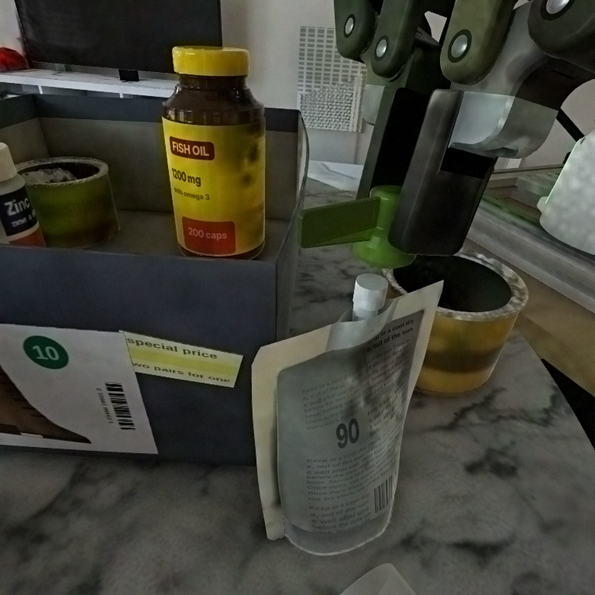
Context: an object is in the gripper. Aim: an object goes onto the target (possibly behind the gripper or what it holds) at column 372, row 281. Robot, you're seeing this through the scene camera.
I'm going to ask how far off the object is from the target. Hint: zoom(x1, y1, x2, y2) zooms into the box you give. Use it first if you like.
zoom(290, 170, 440, 320)
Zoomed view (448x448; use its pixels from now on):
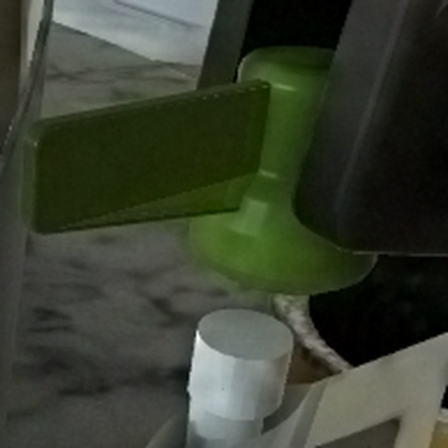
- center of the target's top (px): (245, 333)
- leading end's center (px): (277, 267)
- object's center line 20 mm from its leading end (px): (312, 64)
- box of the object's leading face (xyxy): [191, 234, 366, 305]
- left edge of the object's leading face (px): (191, 255)
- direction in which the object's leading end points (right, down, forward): [-0.05, 0.87, 0.49]
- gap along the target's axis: 7.4 mm
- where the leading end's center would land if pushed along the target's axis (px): (265, 332)
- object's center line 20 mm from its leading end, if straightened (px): (316, 69)

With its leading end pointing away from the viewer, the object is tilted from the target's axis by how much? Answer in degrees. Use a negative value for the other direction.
-5

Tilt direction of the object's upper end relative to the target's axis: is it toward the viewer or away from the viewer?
away

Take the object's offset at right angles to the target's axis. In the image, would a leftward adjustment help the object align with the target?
Yes

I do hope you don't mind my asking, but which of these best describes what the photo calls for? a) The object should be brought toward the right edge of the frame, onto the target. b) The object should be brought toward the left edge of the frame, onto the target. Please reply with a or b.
b

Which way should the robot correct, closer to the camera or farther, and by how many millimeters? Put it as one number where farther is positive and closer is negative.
-1.0 mm

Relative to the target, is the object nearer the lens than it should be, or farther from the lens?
Farther
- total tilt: 5°
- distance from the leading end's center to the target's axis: 2.2 mm
